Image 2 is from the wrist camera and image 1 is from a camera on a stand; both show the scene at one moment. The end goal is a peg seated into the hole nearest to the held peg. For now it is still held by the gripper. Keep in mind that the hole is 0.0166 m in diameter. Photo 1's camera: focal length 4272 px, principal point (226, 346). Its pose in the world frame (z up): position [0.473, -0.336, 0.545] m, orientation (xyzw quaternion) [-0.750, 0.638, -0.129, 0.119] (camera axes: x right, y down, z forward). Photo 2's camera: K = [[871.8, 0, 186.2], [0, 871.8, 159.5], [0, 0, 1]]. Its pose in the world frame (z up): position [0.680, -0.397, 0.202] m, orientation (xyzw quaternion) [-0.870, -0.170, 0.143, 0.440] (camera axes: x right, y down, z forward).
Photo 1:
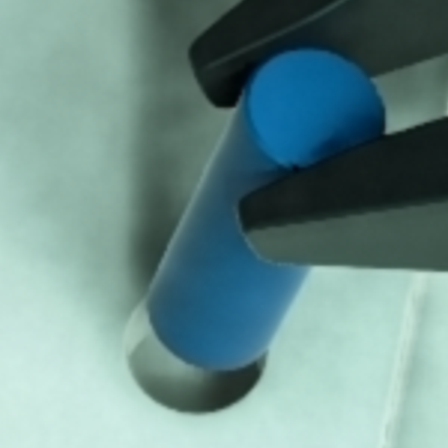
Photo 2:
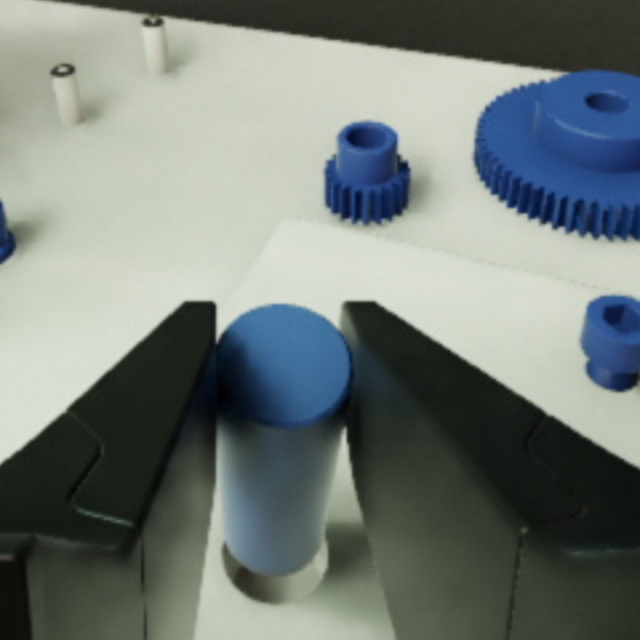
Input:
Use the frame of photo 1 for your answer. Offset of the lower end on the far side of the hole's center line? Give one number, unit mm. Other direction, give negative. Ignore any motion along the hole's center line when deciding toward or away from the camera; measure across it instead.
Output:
1
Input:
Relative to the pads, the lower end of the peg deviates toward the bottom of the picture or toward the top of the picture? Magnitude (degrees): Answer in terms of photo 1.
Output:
1° up
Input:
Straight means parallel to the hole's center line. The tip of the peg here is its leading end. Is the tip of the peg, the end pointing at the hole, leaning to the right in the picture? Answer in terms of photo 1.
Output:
No
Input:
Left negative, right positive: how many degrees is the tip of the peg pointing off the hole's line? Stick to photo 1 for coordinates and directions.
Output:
-10°
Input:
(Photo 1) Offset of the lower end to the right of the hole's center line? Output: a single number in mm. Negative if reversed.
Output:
1
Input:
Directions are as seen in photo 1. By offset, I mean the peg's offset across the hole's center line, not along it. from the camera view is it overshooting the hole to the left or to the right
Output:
to the right
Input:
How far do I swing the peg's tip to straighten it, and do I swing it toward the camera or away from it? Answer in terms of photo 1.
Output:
7°, away from the camera
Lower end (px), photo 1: (211, 312)
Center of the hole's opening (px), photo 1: (196, 345)
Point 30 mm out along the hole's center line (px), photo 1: (205, 254)
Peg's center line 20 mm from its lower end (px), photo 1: (252, 233)
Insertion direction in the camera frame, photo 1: [-0.04, 0.34, 0.94]
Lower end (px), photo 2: (272, 523)
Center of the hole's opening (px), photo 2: (274, 551)
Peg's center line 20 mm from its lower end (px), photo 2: (276, 469)
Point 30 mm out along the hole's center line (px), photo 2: (265, 433)
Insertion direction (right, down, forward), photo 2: [0.10, 0.81, 0.57]
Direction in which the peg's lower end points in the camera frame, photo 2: [0.05, 0.68, 0.73]
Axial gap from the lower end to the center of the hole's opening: 10 mm
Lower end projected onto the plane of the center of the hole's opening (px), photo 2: (275, 560)
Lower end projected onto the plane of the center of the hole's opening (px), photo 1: (208, 342)
